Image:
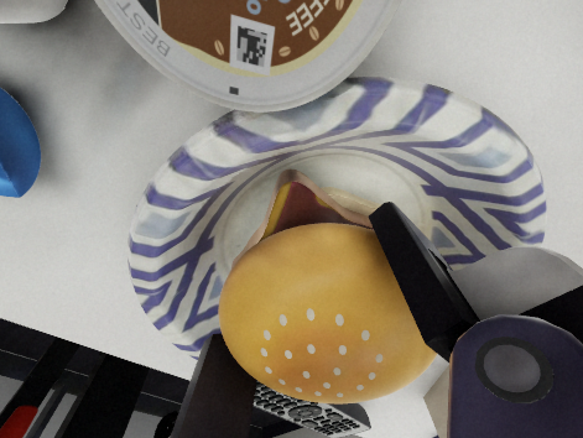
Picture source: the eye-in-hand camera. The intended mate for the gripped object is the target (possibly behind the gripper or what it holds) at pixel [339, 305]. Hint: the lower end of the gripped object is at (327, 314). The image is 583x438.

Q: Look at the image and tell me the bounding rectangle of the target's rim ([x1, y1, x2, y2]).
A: [154, 128, 522, 379]
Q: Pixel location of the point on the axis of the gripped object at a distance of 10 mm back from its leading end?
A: (328, 338)
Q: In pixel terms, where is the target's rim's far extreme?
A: (352, 376)
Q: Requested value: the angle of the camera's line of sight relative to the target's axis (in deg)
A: 55°
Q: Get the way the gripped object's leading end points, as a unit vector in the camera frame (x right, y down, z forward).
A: [0.07, -0.48, 0.88]
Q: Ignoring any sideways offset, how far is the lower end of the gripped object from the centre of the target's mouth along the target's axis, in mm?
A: 8.9 mm
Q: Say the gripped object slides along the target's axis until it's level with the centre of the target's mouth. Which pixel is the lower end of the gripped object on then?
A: (324, 293)
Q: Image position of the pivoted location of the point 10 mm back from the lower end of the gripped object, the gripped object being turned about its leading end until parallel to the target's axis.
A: (332, 341)
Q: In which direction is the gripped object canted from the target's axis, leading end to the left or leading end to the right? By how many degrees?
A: right, 6°
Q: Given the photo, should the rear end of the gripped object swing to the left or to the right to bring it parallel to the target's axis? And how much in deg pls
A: right, 6°
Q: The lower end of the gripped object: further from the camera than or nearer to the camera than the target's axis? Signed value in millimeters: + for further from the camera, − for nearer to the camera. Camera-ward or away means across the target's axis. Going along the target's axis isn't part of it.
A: -8.9
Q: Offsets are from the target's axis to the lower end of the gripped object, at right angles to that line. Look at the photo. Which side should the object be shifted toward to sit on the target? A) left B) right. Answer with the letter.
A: B
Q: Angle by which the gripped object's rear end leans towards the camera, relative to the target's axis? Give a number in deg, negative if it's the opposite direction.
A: 11
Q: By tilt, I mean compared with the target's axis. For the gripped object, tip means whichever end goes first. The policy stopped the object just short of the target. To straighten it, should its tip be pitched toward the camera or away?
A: Its tip should be pitched toward the camera.
